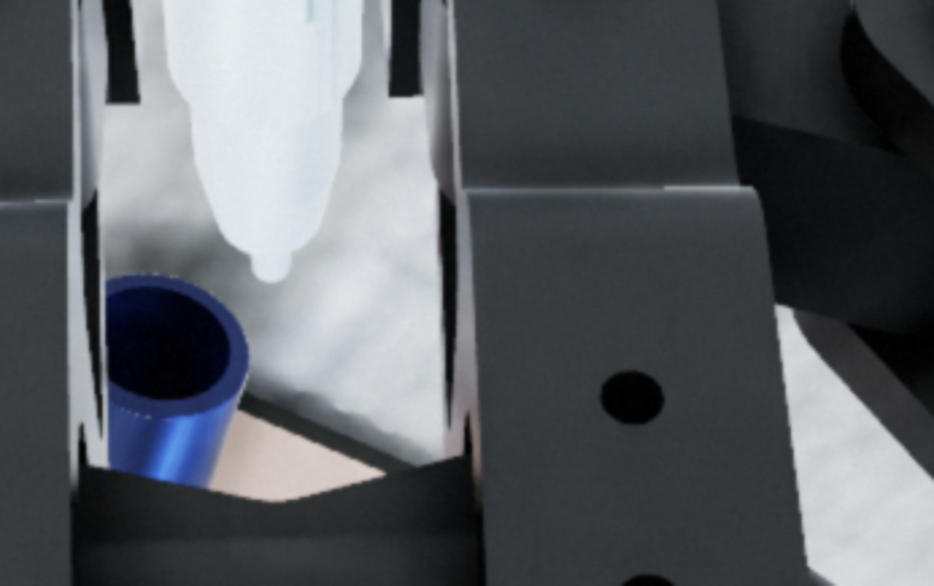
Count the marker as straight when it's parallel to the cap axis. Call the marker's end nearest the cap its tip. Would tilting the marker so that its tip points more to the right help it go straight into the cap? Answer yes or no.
no

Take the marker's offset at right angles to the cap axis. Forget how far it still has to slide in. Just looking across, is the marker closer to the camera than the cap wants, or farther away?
farther away

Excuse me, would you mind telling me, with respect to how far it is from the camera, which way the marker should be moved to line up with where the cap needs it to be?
Nearer the camera

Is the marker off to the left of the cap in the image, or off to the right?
It's off to the right.

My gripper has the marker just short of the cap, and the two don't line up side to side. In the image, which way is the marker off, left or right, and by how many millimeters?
Right, 7 mm

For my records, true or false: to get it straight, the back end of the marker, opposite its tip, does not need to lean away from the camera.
False
